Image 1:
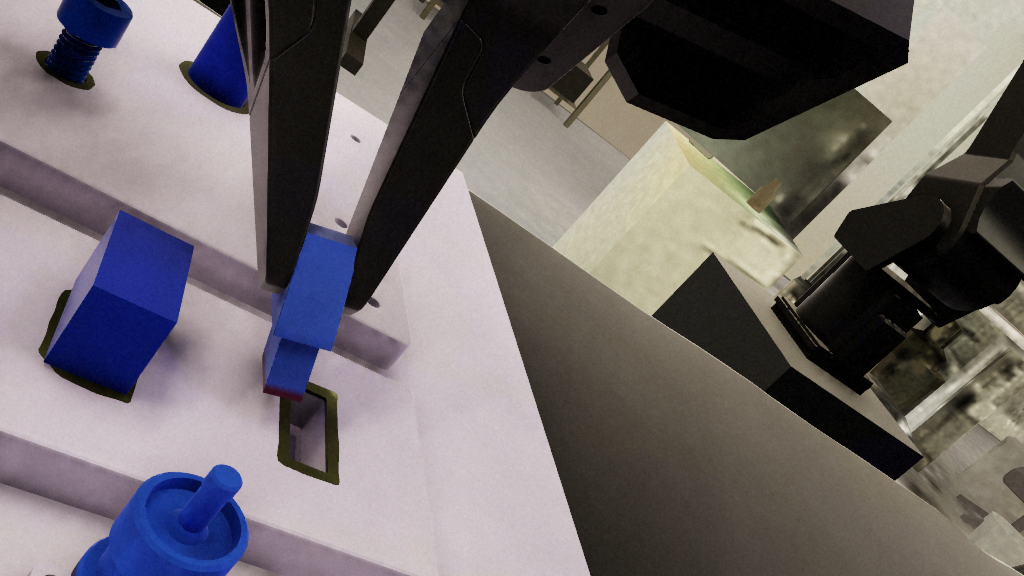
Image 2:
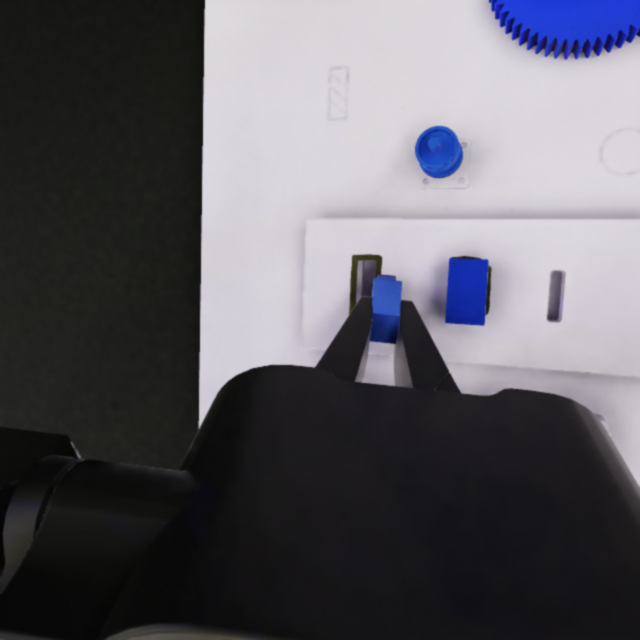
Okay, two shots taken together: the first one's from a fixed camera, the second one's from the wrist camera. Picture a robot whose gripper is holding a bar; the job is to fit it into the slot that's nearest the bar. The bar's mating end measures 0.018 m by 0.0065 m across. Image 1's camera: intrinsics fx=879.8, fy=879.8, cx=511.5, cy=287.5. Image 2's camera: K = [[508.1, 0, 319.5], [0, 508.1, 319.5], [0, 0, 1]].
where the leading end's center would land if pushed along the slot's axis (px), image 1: (268, 393)
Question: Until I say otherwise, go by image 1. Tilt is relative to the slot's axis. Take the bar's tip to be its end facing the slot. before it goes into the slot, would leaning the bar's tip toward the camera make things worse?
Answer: yes
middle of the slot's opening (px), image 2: (365, 286)
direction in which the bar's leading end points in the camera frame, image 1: [-0.36, 0.92, 0.16]
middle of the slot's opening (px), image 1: (309, 426)
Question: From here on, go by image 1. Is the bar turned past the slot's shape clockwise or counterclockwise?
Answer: clockwise
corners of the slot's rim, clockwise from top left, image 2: (357, 259), (376, 260), (374, 312), (354, 311)
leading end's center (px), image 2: (384, 298)
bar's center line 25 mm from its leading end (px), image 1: (328, 241)
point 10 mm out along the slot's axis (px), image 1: (341, 387)
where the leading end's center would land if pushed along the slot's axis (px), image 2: (386, 298)
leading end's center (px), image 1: (280, 377)
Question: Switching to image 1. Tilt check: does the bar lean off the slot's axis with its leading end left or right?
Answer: right
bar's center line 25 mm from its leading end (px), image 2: (384, 326)
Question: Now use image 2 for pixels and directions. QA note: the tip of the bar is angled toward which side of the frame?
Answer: Left
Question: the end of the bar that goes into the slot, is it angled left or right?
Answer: left
